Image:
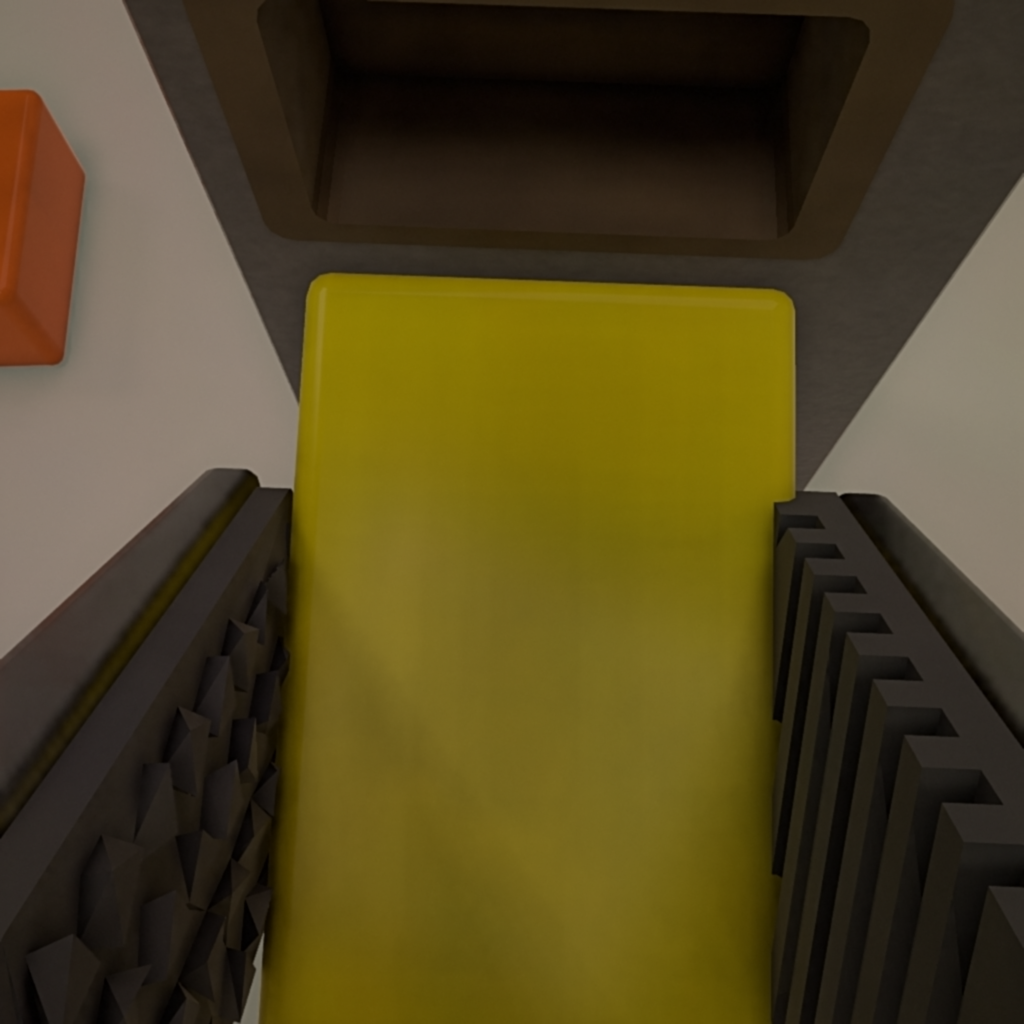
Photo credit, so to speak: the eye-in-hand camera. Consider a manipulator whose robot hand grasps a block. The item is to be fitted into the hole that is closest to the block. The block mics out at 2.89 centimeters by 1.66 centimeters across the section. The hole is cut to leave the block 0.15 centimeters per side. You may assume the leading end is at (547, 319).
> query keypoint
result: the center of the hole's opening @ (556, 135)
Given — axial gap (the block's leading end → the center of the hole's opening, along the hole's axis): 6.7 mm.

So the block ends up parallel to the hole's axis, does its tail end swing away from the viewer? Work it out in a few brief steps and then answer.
If it were straight, the block would be seen about 60° from end-on
It's seen about 72° from end-on
Its tail end leans 72 - 60 = 12° away from the viewer, so its leading end points toward the viewer
=> no

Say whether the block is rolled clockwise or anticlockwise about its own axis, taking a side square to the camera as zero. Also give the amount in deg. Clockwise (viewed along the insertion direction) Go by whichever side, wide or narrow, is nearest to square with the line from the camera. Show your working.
Across its leading end, its midline runs from (327, 311) to (767, 327)
Square to the camera, that would run from (328, 313) to (768, 326)
So it's rolled about 1° clockwise
=> 1° clockwise

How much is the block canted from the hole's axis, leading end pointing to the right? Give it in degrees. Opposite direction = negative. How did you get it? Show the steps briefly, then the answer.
Leading end at (547, 319)
30 mm back along its center line: (531, 789)
If it were straight, that would be at (528, 789)
The difference has a component of 3.4 px to the right
At about 17.0 px/mm, that's 3.4 / 17.0 = 0.2 mm
Its tail end leans asin(0.2 / 30) = 0° that way
=> 0

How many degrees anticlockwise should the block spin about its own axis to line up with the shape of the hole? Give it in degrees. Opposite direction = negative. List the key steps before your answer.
Across its leading end, its midline runs from (327, 311) to (767, 327)
Matched to the hole, that would run from (327, 312) to (768, 326)
So it's rolled about 1° clockwise
=> 1

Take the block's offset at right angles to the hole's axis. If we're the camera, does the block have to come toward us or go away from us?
toward us

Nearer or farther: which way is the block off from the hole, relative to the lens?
Farther

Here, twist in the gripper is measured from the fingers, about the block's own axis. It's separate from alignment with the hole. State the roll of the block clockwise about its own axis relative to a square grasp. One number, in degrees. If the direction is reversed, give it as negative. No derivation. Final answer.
1
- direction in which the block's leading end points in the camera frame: [0.04, -0.99, 0.15]
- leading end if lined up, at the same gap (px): (552, 233)
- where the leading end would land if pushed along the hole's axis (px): (550, 231)
